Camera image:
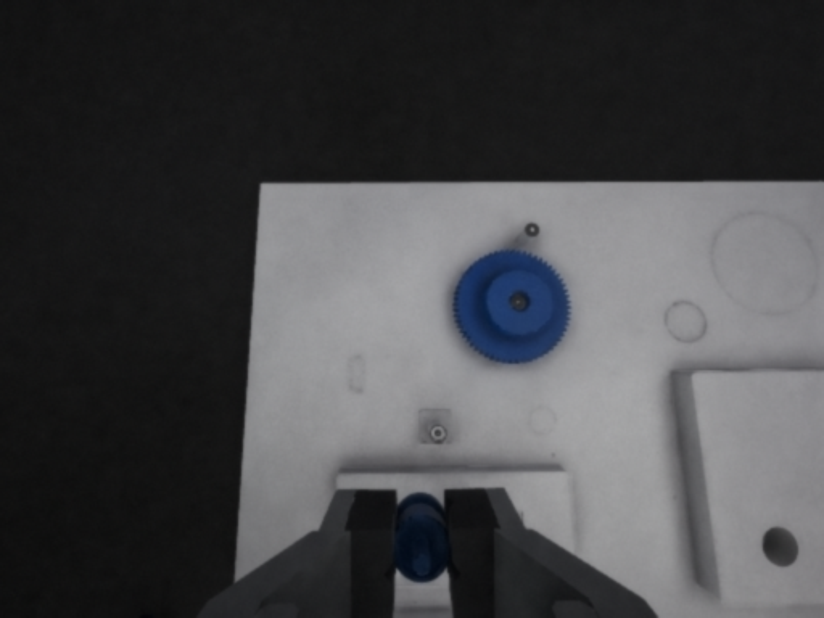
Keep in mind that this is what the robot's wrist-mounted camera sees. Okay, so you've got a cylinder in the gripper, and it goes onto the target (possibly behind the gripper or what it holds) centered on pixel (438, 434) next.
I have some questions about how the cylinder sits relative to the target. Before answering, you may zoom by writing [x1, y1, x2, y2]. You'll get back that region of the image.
[260, 338, 540, 618]
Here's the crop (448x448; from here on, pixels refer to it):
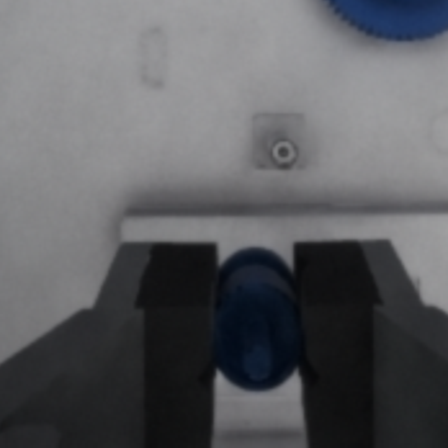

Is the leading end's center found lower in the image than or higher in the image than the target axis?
lower

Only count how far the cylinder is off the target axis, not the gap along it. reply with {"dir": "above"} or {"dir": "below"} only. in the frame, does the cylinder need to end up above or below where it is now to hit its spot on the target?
{"dir": "above"}
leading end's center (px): (254,293)

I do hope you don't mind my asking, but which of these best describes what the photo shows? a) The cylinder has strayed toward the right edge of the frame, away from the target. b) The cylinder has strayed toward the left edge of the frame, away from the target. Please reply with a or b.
b

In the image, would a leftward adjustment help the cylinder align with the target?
No
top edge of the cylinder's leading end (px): (254,245)
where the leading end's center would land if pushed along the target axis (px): (246,178)
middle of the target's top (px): (284,153)
